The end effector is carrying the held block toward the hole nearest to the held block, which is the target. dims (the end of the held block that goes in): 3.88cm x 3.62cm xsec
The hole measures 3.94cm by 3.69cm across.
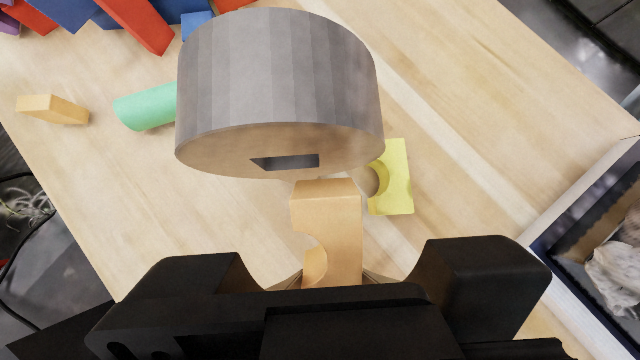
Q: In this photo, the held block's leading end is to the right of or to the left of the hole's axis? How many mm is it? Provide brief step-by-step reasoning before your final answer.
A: Leading end at [324, 186], hole at [288, 163]
Gap along the axis ≈ 17.1 mm
Pushed straight in, it lands at [322, 158]
Its miss has a component of 33.6 px to the right
Scale that way ≈ 1.6 px/mm
Offset = 33.6 / 1.6 = 21.0 mm
So: 21.0 mm right
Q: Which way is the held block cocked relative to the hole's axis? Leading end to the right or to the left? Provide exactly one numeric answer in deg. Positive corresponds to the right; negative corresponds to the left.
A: -2
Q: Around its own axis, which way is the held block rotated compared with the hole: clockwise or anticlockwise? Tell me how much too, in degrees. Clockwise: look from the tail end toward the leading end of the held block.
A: 2° anticlockwise
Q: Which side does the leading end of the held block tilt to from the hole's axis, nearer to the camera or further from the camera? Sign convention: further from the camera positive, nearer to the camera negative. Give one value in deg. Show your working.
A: If it were straight, the held block would be seen about 83° from end-on
It's seen about 111° from end-on
Its tail end leans 111 - 83 = 28° further from the camera, so its leading end points nearer to the camera
So: -28
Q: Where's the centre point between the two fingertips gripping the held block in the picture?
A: [328, 272]
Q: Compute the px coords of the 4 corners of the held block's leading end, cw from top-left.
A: [295, 178], [351, 174], [362, 195], [288, 200]
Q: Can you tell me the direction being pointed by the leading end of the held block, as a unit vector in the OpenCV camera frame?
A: [-0.07, -0.94, -0.32]
